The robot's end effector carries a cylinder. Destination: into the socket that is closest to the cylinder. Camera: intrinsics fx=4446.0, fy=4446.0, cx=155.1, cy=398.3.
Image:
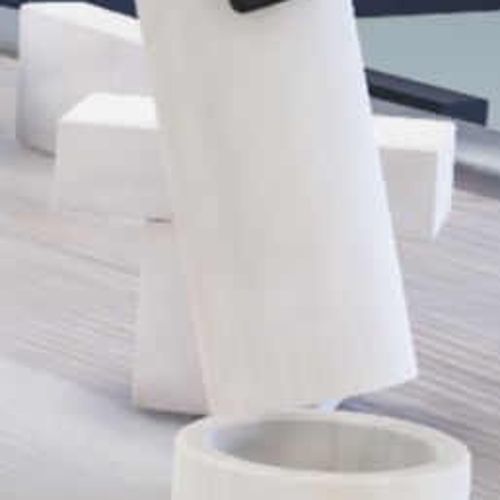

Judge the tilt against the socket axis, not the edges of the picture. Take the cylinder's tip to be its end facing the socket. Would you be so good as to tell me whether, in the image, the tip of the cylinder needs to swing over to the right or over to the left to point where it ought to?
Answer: It needs to swing 14° over to the left.

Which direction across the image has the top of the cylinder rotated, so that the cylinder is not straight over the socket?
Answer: Left

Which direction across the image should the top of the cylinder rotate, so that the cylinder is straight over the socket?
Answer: Right

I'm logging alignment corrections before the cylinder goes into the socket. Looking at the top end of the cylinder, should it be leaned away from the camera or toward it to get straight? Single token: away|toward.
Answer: toward

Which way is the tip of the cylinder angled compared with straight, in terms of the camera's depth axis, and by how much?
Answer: Toward the camera, 8°

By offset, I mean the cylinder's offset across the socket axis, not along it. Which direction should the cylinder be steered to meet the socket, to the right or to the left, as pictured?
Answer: It should be steered to the right.

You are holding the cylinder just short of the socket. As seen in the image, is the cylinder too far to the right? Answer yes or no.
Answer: No
